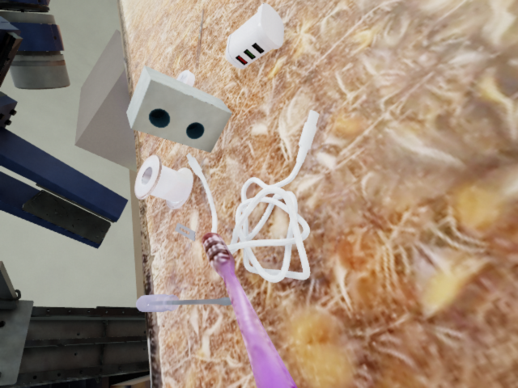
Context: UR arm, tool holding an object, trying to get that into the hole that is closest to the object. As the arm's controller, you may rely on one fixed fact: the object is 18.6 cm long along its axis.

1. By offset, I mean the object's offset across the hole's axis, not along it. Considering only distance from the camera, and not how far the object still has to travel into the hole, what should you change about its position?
Move it closer to the camera
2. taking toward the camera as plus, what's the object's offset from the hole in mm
-3.8 mm
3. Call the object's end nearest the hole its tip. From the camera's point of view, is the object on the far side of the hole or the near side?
The far side
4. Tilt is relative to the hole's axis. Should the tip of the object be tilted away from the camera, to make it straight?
No
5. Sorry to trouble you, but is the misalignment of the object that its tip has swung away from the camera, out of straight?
Yes
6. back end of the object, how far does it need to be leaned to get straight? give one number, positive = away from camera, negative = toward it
+14°
